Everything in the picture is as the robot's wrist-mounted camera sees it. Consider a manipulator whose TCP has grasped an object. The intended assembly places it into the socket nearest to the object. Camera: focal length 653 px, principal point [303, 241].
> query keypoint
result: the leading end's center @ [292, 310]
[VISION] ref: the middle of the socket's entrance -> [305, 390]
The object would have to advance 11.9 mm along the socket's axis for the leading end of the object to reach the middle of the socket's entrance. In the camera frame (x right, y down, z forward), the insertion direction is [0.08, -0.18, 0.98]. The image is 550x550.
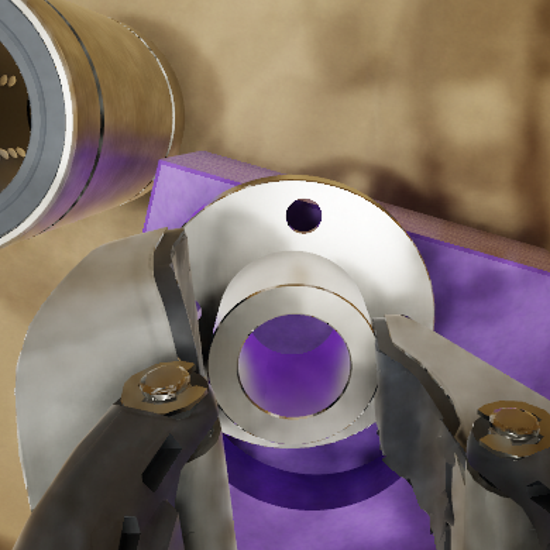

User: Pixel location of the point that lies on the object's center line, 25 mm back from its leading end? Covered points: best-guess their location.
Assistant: [294, 364]

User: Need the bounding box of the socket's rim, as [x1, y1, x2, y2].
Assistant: [175, 260, 439, 510]

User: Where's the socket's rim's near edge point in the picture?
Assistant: [338, 264]

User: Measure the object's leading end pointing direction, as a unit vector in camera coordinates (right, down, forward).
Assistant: [-0.03, -0.25, 0.97]

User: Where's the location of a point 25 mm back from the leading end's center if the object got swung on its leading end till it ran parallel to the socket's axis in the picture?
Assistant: [276, 354]

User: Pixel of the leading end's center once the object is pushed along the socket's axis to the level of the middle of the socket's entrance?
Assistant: [297, 294]

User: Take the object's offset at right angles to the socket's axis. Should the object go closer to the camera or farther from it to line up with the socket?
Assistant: Farther

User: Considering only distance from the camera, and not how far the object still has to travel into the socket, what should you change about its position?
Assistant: Move it farther from the camera

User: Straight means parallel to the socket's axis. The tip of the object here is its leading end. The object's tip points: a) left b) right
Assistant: a

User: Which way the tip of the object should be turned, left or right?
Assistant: It should be turned to the right.

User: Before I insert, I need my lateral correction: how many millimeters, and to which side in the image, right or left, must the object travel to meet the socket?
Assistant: 7 mm, right

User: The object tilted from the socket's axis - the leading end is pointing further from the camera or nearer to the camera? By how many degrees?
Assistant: Nearer, 2 deg

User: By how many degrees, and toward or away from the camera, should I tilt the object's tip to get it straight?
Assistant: 2 degrees, away from the camera.

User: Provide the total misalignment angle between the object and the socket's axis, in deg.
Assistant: 8 deg
